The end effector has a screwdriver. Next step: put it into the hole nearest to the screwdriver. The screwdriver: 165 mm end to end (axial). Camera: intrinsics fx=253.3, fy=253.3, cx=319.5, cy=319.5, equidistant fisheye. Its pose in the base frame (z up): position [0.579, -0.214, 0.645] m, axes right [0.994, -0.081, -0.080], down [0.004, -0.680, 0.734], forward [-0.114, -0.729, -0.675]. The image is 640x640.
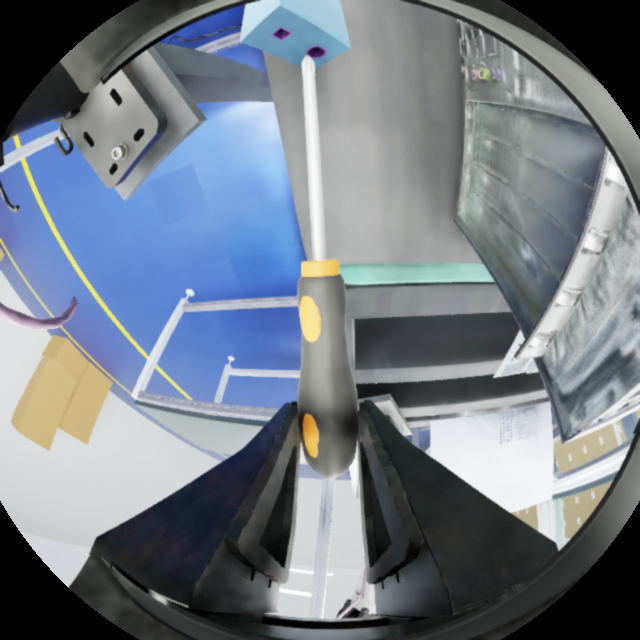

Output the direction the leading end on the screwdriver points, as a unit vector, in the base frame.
[-0.03, 0.84, -0.54]

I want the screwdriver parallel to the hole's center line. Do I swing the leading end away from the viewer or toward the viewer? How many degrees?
away, 1°

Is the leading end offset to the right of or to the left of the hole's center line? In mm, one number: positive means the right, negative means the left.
-3

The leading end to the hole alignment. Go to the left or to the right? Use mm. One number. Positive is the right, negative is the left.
3

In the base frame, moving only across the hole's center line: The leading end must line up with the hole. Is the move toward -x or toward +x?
+x

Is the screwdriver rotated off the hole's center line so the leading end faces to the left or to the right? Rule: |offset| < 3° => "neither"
neither

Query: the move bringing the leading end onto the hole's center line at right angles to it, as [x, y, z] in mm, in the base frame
[3.3, 0.1, -0.1]
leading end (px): (307, 56)
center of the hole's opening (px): (316, 52)
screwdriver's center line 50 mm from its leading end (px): (314, 167)
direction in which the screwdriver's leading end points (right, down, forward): [-0.06, -0.97, -0.25]
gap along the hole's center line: 2 mm
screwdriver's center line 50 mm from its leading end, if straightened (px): (315, 166)
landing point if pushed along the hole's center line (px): (307, 53)
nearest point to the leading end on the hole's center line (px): (316, 55)
